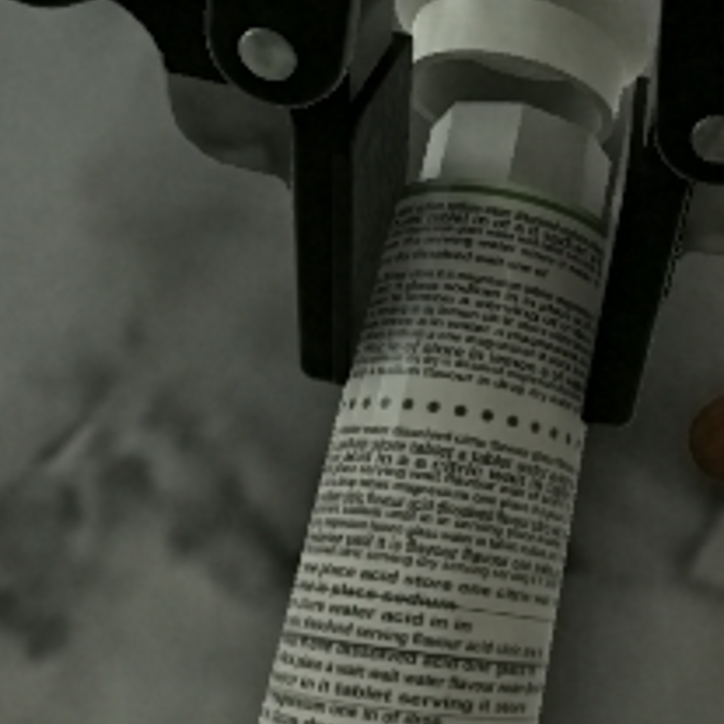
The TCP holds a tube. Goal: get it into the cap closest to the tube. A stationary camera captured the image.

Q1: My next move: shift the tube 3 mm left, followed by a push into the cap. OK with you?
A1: Yes. It's already straight, so go ahead.
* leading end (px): (522, 144)
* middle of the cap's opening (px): (509, 107)
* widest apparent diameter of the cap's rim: 190 px
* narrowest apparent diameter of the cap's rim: 84 px
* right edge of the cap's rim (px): (601, 128)
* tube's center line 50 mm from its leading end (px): (442, 528)
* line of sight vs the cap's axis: 64 degrees
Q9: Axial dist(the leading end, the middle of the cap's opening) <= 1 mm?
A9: no
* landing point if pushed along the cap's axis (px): (529, 112)
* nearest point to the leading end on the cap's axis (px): (502, 140)
